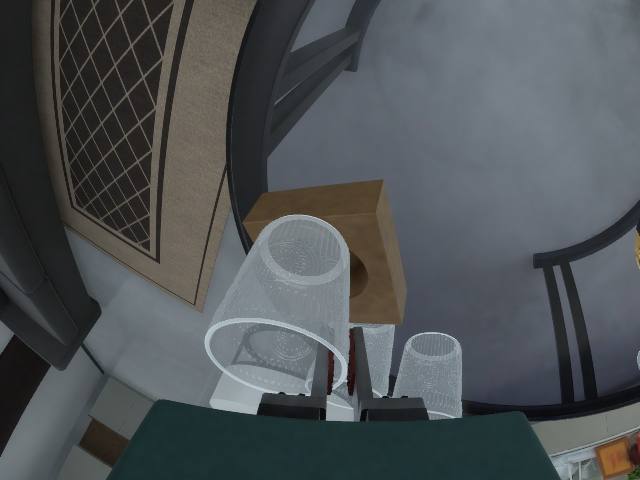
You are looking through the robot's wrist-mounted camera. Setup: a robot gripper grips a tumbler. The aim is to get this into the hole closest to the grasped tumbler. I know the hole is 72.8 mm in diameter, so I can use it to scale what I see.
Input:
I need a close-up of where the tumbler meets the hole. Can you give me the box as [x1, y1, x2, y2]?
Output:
[210, 110, 490, 390]
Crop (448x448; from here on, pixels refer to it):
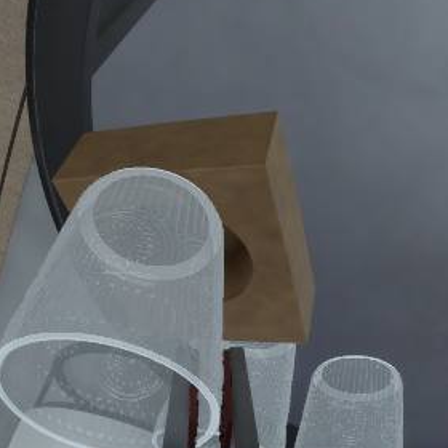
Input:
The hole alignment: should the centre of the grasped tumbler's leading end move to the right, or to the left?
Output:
right
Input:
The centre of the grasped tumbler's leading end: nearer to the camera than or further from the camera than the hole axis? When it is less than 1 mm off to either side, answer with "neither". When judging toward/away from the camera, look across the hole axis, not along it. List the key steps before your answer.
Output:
Leading end at [150, 223], hole at [181, 259]
Gap along the axis ≈ 5.0 mm
Pushed straight in, it lands at [153, 216]
Its miss has a component of 29.7 px nearer to the camera
Scale that way ≈ 1.34 px/mm
Offset = 29.7 / 1.34 = 22.2 mm
=> nearer
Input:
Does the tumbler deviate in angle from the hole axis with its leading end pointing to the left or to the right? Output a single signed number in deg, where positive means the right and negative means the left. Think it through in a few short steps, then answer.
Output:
Leading end at [150, 223]
50 mm back along its center line: [128, 305]
If it were straight, that would be at [111, 309]
The difference has a component of 14.4 px to the right
At about 2.53 px/mm, that's 14.4 / 2.53 = 5.7 mm
Its tail end leans asin(5.7 / 50) = 7° that way, so its leading end points to the left
=> -7
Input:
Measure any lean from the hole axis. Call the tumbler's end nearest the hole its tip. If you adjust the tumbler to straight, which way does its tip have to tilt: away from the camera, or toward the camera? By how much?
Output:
Toward the camera, 8 degrees
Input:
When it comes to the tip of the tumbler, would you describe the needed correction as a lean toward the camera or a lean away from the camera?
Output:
Toward
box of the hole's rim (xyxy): [111, 205, 253, 304]
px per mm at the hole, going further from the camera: 1.3
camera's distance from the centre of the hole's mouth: 26.4 cm
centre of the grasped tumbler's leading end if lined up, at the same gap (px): [178, 266]
